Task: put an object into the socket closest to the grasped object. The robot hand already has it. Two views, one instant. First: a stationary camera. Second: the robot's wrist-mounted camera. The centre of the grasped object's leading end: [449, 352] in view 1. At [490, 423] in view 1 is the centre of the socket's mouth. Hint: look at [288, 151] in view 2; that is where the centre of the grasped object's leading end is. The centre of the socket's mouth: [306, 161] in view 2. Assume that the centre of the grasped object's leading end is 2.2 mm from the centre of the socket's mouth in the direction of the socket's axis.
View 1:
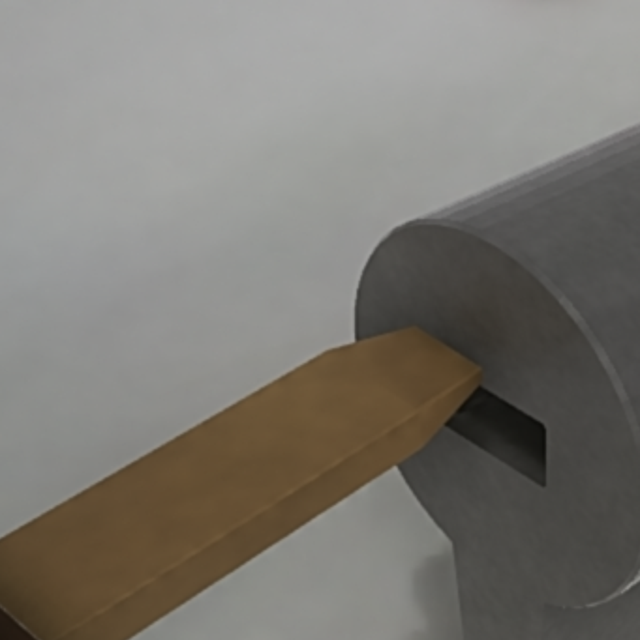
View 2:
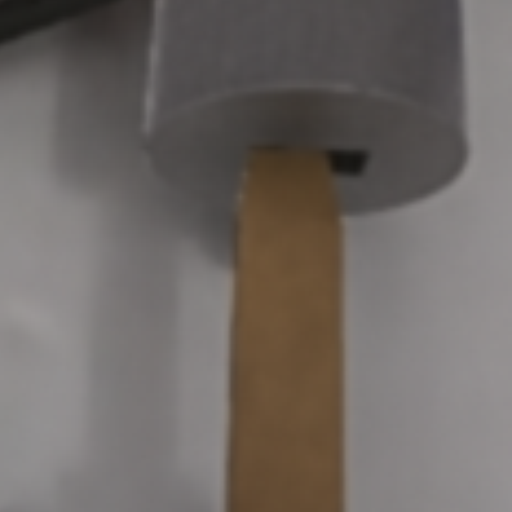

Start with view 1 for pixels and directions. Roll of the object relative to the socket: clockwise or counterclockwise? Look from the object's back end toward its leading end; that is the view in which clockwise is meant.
Clockwise
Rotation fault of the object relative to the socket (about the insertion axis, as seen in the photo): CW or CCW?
CW
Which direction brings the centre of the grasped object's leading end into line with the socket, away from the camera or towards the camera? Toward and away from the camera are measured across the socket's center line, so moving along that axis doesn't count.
Away
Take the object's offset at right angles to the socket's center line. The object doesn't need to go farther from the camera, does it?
Yes, it does.
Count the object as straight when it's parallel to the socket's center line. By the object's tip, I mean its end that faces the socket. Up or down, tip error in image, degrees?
Up 4°
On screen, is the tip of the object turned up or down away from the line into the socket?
up
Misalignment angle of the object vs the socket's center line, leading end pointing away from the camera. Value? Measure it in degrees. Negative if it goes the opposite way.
-3
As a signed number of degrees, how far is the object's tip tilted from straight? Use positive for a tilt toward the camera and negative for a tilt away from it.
+3°
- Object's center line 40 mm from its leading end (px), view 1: [58, 592]
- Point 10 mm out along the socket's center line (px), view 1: [408, 469]
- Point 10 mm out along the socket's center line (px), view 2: [305, 239]
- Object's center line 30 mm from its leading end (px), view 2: [285, 422]
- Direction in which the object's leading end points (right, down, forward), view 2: [0.01, -0.90, 0.45]
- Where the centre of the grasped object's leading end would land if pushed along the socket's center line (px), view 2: [288, 133]
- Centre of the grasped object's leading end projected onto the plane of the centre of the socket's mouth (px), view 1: [467, 343]
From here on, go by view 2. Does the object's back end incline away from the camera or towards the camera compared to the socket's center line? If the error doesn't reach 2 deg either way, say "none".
Away
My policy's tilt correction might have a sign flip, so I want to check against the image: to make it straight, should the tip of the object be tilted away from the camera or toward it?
The tip should be tilted away from the camera.
